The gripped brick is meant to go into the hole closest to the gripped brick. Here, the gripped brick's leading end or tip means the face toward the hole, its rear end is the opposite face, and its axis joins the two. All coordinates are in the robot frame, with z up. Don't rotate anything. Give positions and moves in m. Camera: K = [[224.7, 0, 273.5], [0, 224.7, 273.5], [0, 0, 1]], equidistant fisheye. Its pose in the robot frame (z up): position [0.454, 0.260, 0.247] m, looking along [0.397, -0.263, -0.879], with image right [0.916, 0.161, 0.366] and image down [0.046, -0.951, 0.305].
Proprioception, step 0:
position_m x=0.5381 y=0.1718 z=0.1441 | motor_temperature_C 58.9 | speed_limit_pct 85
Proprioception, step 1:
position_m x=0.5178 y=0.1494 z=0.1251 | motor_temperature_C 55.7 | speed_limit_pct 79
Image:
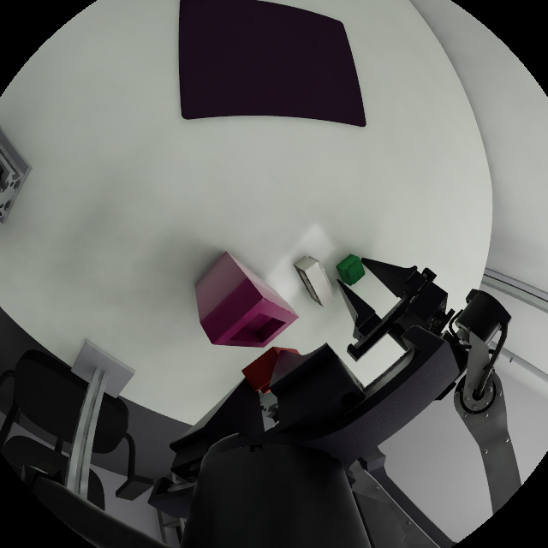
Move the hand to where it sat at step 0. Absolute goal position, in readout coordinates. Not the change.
x=0.5381 y=0.1718 z=0.1441
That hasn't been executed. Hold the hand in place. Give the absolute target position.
x=0.5178 y=0.1494 z=0.1251
